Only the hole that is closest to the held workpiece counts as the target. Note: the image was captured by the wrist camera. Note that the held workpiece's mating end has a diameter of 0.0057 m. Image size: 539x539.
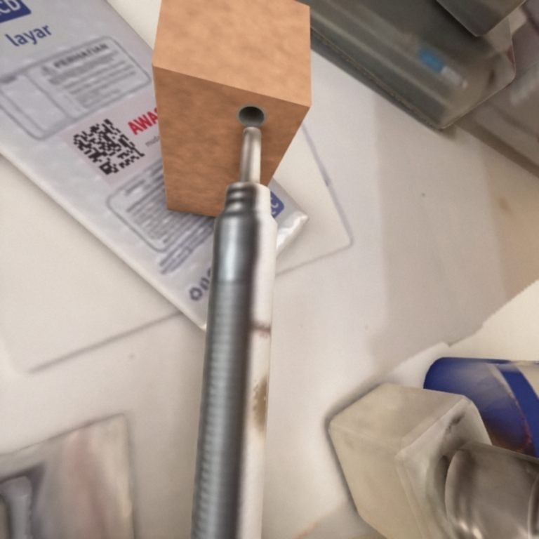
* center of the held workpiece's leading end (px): (252, 132)
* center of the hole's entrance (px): (251, 116)
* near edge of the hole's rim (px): (251, 106)
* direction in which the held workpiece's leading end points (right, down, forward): [0.06, -0.99, 0.11]
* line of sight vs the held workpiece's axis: 59°
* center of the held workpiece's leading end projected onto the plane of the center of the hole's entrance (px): (252, 128)
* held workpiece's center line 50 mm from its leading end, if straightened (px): (244, 310)

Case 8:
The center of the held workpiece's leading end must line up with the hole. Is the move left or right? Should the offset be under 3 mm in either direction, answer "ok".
ok

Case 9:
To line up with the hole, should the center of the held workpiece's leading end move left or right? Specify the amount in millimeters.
left, 0.4 mm

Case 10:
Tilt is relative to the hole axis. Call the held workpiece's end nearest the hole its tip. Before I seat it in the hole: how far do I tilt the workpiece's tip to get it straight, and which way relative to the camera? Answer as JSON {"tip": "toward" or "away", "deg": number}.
{"tip": "away", "deg": 9}

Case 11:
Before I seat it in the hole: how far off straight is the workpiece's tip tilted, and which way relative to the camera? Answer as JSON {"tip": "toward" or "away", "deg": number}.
{"tip": "toward", "deg": 9}

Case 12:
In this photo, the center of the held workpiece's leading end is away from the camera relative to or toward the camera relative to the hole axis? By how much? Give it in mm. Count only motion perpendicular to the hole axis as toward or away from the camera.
away, 4.5 mm

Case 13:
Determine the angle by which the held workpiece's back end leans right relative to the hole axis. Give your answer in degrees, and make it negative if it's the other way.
-1
